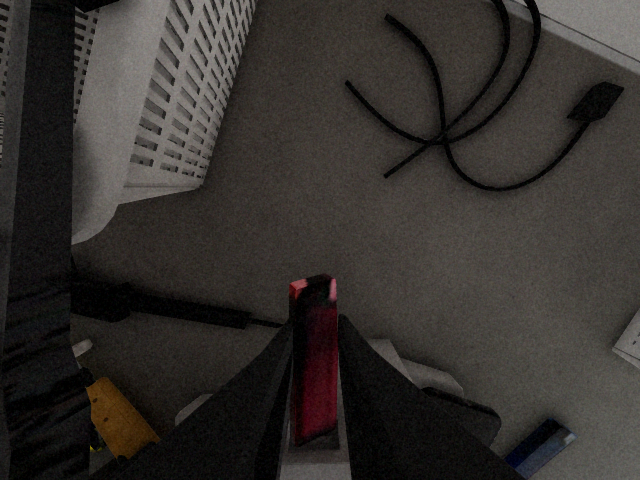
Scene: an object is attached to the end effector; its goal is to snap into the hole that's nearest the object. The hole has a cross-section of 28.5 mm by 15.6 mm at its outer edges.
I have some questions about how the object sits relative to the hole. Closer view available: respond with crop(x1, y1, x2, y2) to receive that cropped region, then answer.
crop(180, 220, 440, 480)
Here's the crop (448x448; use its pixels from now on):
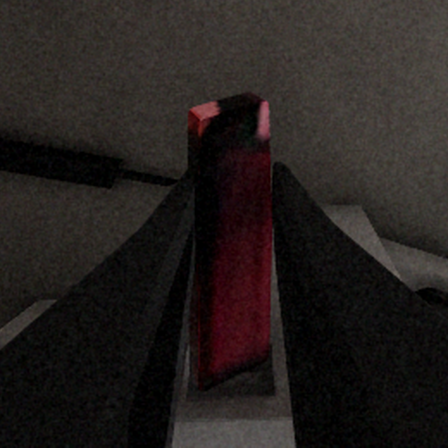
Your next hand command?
Twist the object 25° clockwise, as seen from its back end. Then push it straight in.
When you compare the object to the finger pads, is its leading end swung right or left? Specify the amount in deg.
1° right
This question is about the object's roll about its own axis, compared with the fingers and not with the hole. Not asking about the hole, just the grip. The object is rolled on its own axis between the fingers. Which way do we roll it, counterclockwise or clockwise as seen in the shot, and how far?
Clockwise, 24°
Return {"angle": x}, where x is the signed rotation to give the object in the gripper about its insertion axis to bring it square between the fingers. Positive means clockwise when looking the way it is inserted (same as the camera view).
{"angle": 24}
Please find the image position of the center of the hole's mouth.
(230, 368)
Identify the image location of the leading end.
(229, 362)
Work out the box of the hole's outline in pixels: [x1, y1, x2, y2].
[180, 343, 278, 397]
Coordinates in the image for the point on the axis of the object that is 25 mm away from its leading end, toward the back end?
(228, 289)
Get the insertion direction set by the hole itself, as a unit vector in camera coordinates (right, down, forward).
[0.02, 0.99, 0.13]
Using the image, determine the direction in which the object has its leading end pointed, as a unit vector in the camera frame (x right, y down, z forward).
[0.01, 0.99, 0.14]
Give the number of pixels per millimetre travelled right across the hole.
3.2
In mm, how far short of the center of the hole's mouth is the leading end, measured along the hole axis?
4.6 mm
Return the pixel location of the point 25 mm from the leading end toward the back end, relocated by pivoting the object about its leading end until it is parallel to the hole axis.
(227, 288)
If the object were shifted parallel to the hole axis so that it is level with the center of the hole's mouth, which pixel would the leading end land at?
(229, 375)
